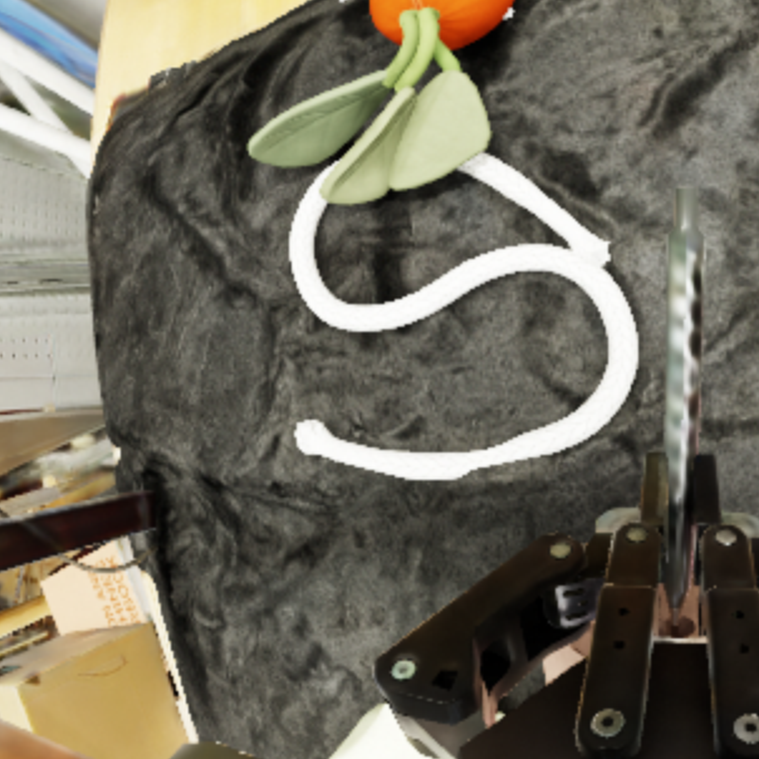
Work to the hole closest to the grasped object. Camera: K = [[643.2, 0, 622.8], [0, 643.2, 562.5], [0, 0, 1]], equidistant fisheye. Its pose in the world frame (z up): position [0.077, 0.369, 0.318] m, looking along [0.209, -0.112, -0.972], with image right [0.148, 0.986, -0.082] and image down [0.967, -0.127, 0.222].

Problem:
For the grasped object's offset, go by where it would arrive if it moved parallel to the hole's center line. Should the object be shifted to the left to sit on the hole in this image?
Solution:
No

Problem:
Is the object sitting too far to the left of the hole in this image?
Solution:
Yes
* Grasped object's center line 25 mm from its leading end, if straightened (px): (675, 567)

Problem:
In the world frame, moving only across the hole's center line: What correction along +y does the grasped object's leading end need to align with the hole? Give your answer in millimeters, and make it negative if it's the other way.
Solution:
1.8

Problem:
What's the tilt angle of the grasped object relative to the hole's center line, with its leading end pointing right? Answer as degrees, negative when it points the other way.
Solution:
-1
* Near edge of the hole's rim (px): (678, 637)

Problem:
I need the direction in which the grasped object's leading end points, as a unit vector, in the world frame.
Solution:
[0.91, -0.15, -0.39]

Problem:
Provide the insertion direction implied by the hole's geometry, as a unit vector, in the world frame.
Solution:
[0.91, -0.13, -0.39]
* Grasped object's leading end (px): (674, 624)
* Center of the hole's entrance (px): (679, 626)
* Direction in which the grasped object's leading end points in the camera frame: [0.01, 0.81, 0.59]
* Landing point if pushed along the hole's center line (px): (674, 630)
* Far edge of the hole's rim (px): (679, 615)
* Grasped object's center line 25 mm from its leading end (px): (677, 567)
